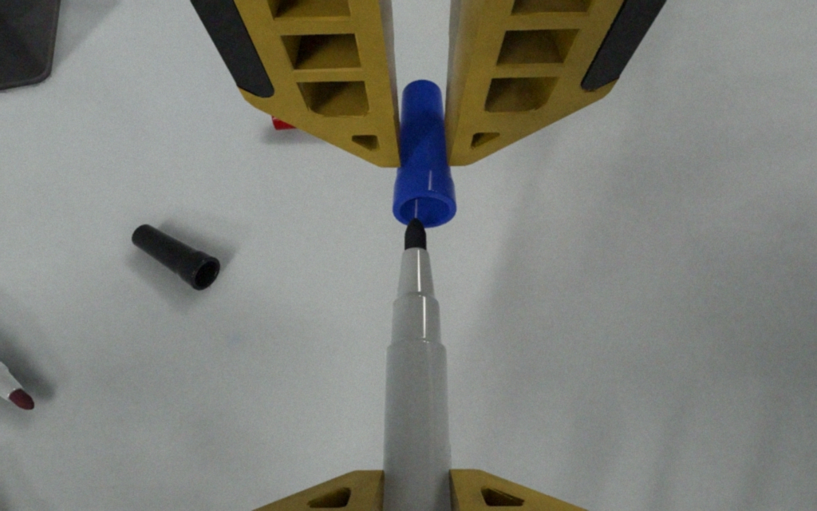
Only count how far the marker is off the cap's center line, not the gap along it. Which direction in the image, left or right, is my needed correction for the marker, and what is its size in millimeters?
Right, 2.0 mm
